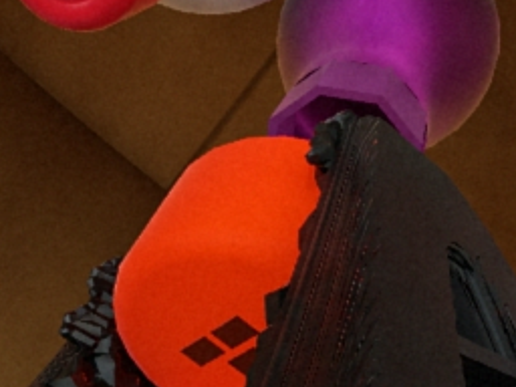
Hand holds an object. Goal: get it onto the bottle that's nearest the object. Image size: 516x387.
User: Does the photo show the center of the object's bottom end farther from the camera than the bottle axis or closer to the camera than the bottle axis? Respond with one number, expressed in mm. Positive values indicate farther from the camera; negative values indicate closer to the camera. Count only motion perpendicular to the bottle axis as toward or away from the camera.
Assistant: -3.2
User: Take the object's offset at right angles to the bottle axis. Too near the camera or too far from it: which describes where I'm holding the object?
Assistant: Too near the camera.
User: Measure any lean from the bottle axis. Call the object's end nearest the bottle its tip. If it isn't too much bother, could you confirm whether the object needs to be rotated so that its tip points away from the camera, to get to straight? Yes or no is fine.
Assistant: Yes
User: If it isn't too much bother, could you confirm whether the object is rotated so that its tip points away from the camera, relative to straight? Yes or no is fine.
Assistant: No
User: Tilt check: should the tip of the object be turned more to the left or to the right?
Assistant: right
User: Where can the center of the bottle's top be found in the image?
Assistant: [340, 161]
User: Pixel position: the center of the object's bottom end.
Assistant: [294, 254]
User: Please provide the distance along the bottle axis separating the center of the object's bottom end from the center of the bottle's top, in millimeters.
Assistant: 29.4
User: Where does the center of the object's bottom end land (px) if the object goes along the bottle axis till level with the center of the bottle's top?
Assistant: [343, 141]
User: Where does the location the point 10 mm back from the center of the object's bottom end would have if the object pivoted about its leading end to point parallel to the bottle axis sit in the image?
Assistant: [268, 311]
